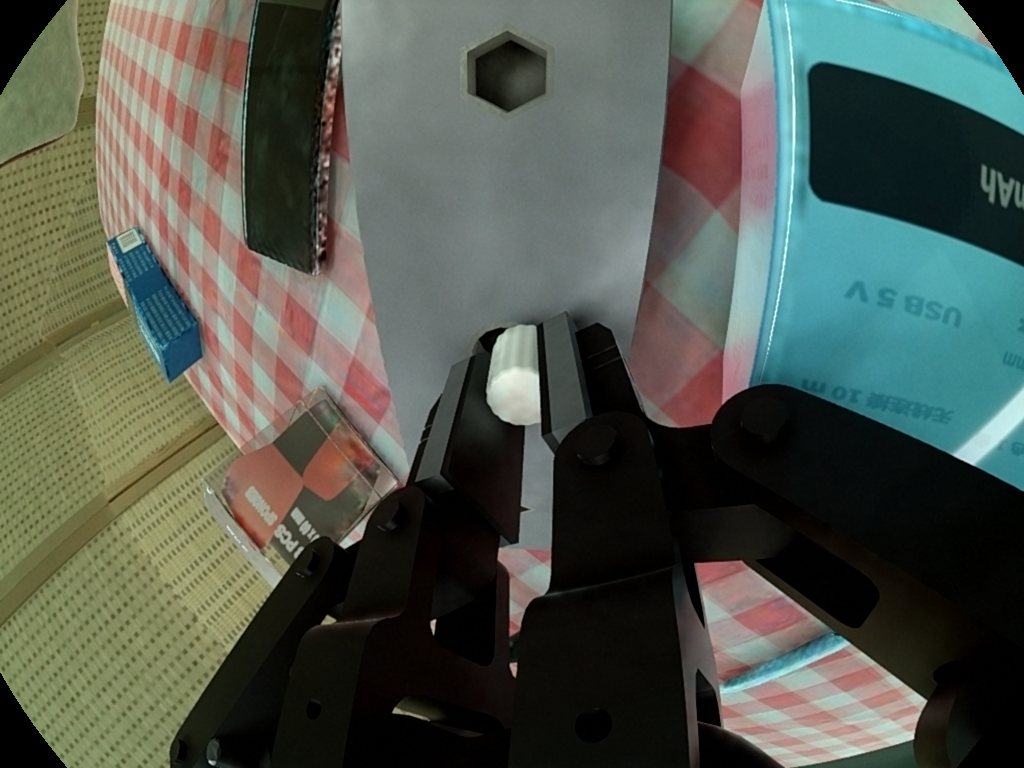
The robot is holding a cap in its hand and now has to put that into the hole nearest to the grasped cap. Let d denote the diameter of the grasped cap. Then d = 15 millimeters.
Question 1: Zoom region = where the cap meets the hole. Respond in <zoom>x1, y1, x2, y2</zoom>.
<zoom>460, 250, 630, 420</zoom>
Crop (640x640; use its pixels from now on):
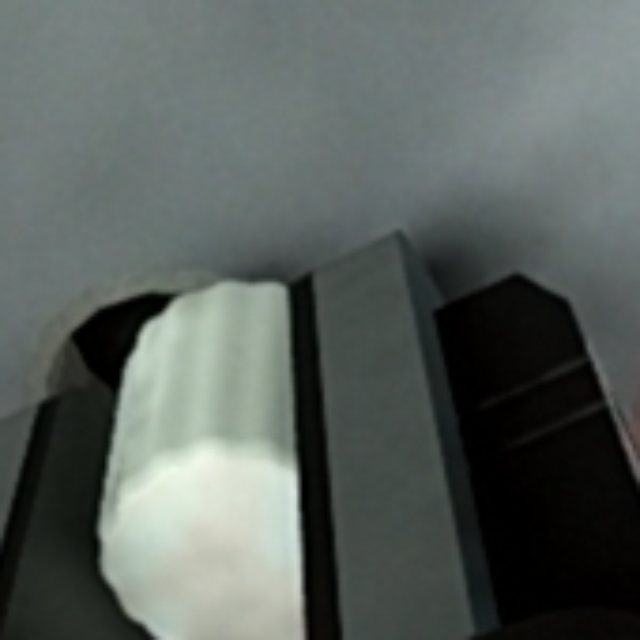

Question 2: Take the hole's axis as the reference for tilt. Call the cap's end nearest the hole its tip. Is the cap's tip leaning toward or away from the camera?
It's leaning away from the camera.

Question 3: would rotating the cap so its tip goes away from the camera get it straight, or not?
no

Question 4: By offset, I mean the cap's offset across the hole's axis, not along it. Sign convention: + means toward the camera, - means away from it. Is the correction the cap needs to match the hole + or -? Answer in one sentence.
The correction is -.

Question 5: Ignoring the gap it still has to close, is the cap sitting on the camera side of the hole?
Yes

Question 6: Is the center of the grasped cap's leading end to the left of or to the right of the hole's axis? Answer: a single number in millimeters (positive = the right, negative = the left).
+4.4

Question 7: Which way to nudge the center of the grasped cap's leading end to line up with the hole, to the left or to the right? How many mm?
Left, 4.4 mm

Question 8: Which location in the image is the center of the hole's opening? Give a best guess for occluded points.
[176, 404]

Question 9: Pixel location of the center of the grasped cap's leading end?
[247, 383]

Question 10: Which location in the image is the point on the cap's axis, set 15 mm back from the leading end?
[237, 523]

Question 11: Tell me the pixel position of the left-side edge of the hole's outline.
[44, 393]

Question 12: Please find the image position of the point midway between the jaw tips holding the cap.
[264, 519]

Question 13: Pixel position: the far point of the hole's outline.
[168, 508]

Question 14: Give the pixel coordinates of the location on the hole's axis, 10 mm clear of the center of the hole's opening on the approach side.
[164, 499]

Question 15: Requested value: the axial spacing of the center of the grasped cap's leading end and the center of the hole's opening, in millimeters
2.6 mm

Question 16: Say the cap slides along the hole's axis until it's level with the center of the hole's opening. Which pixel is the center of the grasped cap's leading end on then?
[249, 361]
